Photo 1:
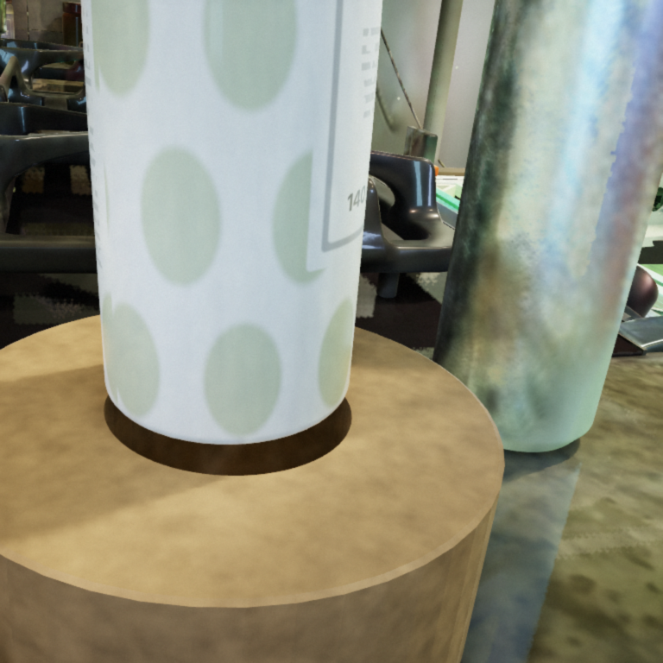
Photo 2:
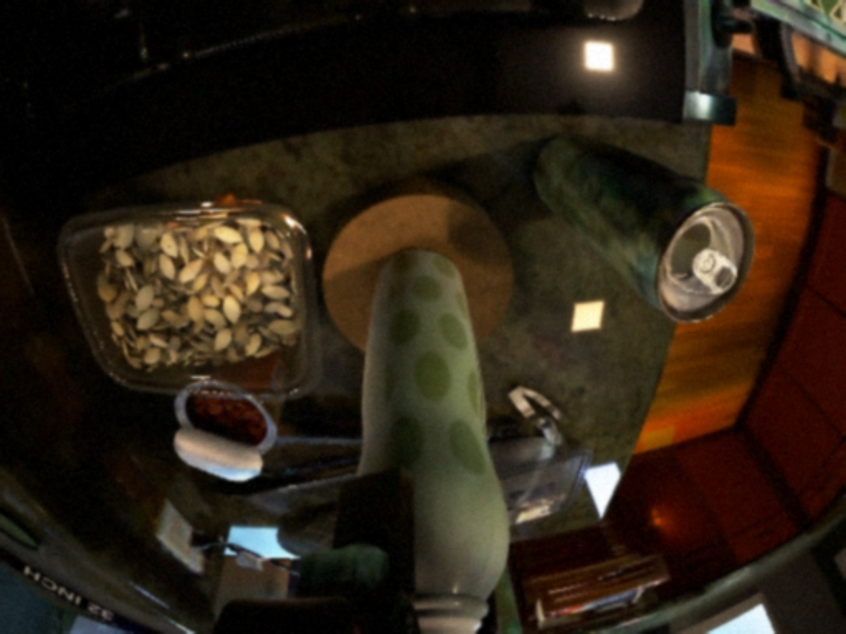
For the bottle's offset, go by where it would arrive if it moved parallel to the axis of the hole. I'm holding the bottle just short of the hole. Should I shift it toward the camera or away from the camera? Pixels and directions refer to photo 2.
I should shift it away from the camera.

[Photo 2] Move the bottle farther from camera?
Yes

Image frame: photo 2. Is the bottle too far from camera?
No

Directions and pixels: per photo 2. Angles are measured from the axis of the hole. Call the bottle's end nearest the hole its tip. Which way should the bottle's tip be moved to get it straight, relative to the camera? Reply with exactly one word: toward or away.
away

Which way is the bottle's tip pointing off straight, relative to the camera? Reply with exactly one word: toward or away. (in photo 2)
toward

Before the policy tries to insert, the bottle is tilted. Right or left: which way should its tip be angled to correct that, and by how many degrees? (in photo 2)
Left, 3 degrees

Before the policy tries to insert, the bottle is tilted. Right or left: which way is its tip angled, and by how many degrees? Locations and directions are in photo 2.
Right, 3 degrees
